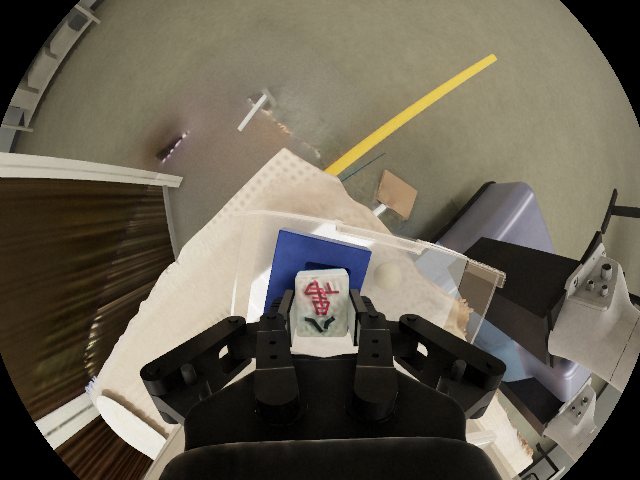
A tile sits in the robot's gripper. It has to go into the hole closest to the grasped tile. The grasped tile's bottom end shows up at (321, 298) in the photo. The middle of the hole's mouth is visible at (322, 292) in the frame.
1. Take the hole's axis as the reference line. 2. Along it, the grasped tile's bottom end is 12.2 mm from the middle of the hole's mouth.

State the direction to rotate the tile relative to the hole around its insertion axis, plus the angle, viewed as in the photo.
clockwise, 14°
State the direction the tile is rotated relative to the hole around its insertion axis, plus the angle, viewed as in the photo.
counterclockwise, 14°
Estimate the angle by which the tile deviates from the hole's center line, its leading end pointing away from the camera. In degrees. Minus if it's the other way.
3
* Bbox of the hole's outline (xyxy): [293, 258, 351, 322]
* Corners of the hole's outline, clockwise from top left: (306, 258), (351, 269), (336, 322), (293, 312)
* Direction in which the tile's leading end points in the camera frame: [0.00, -0.09, 1.00]
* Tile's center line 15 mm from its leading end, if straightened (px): (321, 306)
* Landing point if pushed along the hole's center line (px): (321, 292)
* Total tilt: 3 deg
